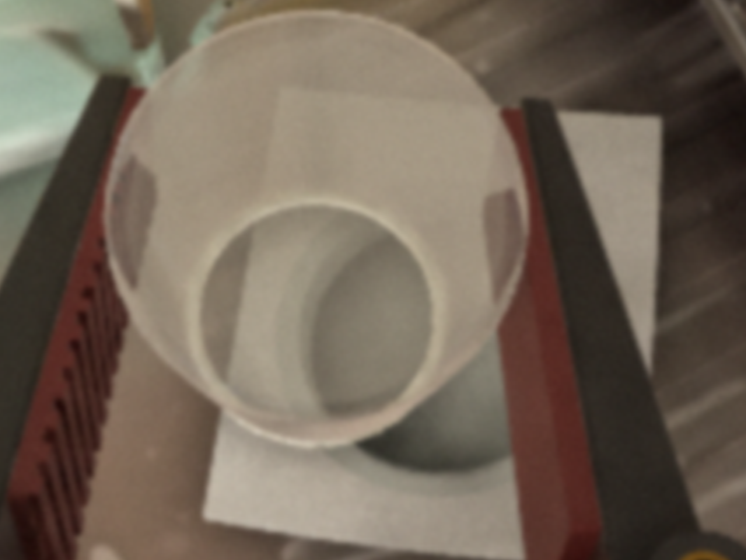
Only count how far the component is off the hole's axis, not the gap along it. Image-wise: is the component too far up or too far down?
Too far up
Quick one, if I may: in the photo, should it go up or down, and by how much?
Down, 4.0 mm
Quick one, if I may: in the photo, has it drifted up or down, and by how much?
Up, 4.0 mm
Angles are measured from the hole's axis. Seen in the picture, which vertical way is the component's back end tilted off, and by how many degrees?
Down, 5°
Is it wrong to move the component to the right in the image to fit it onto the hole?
No
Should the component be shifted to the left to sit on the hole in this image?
No
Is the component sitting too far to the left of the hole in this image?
Yes
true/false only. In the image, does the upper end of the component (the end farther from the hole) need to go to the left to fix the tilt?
true
